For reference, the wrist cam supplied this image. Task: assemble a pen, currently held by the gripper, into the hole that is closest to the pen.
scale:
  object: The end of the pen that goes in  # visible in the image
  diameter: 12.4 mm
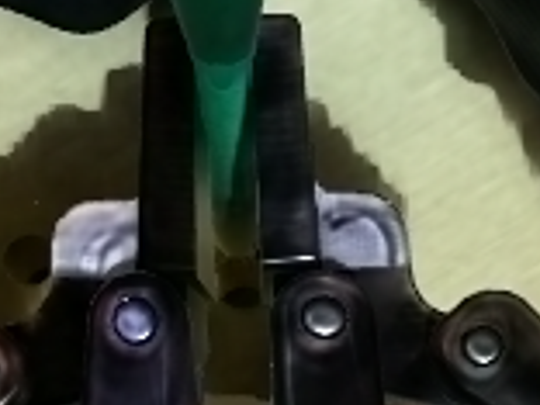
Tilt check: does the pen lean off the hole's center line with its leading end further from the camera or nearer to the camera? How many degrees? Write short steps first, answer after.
Leading end at [240, 247]
50 mm back along its center line: [232, 154]
If it were straight, that would be at [236, 136]
The difference has a component of 17.7 px nearer to the camera
At about 4.9 px/mm, that's 17.7 / 4.9 = 3.6 mm
Its tail end leans asin(3.6 / 50) = 4° that way, so its leading end points further from the camera
Answer: 4 degrees further
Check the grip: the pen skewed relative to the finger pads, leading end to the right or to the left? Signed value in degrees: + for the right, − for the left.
0
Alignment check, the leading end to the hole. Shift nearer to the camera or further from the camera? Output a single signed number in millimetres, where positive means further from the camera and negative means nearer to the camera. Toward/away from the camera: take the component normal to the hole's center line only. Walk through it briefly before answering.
Leading end at [240, 247], hole at [243, 281]
Gap along the axis ≈ 3.9 mm
Pushed straight in, it lands at [240, 254]
Its miss has a component of 27.5 px further from the camera
Scale that way ≈ 3.95 px/mm
Offset = 27.5 / 3.95 = 7.0 mm
Answer: -7.0
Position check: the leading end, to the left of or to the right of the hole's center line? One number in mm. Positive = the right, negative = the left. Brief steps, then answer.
Leading end at [240, 247], hole at [243, 281]
Gap along the axis ≈ 3.9 mm
Pushed straight in, it lands at [240, 254]
Its miss has a component of 2.0 px to the left
Scale that way ≈ 4.37 px/mm
Offset = 2.0 / 4.37 = 0.5 mm
Answer: -0.5
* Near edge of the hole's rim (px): [244, 308]
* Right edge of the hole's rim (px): [273, 280]
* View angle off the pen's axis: 19 degrees
